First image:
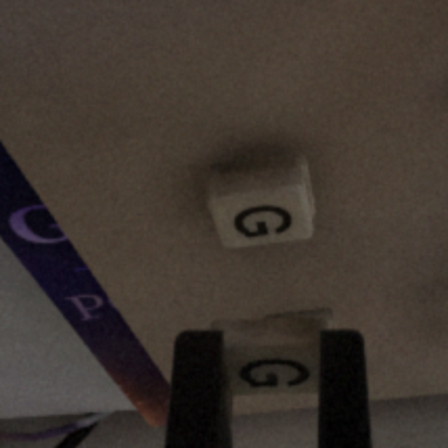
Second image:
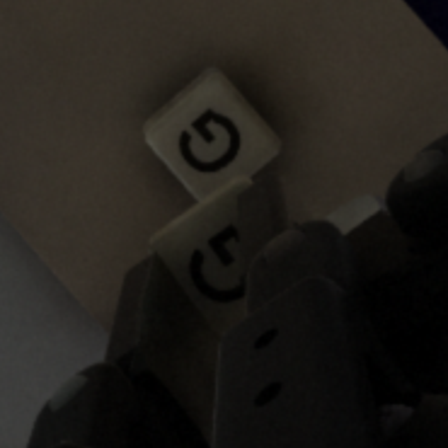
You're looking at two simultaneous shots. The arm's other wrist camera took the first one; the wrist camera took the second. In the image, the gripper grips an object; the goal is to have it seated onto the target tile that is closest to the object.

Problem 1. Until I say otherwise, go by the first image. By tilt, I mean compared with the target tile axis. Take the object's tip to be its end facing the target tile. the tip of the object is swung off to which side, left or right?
right
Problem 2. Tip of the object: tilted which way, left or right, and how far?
4° to the right
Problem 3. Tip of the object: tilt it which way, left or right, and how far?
4° to the left
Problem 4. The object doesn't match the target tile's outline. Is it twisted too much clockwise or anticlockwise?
clockwise
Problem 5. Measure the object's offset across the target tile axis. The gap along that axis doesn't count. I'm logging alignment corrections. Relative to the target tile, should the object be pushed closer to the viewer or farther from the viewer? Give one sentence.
It should be pushed farther from the viewer.
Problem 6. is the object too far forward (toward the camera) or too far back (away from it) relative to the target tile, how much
too far forward, 9.9 mm
